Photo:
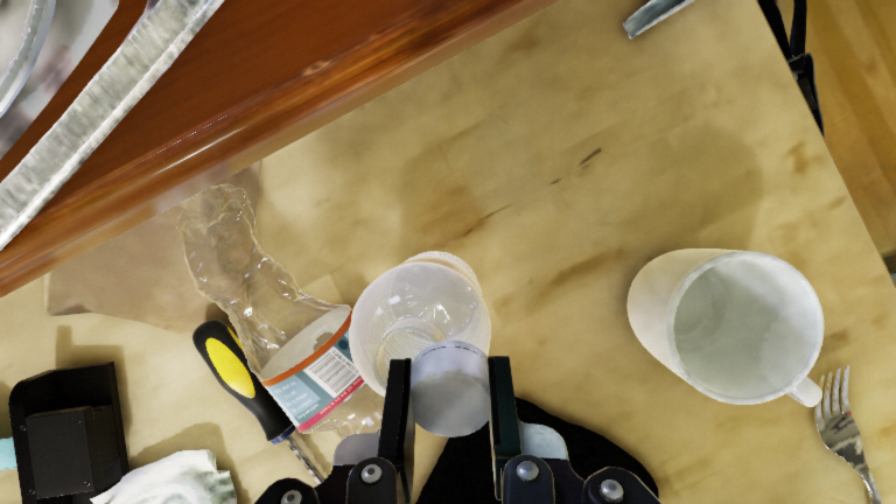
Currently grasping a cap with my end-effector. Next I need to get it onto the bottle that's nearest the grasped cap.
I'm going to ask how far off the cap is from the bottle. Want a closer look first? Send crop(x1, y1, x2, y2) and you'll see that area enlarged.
crop(310, 214, 600, 504)
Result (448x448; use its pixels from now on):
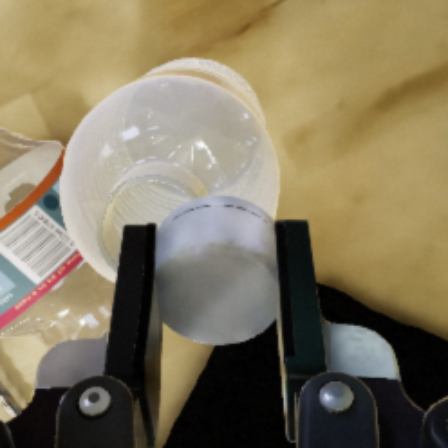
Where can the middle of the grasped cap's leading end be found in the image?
(218, 246)
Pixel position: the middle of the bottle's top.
(152, 230)
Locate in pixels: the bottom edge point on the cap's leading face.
(219, 296)
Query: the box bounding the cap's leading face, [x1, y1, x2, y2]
[155, 194, 282, 295]
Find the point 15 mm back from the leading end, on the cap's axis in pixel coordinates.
(217, 295)
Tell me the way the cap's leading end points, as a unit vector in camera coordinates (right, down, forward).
[0.03, -0.42, 0.91]
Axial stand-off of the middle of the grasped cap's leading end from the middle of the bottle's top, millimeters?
14.6 mm
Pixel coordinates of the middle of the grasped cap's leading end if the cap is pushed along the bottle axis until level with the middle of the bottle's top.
(220, 229)
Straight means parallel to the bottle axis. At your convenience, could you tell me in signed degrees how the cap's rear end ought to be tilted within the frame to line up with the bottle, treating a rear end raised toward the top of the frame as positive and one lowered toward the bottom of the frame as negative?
+22°
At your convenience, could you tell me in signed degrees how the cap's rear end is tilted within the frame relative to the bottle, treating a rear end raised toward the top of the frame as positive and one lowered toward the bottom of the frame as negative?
-22°
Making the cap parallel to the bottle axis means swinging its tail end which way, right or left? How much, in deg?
0 degrees
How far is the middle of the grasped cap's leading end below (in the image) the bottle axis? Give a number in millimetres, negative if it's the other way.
-0.4
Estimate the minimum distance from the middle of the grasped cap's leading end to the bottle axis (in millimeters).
15.4 mm
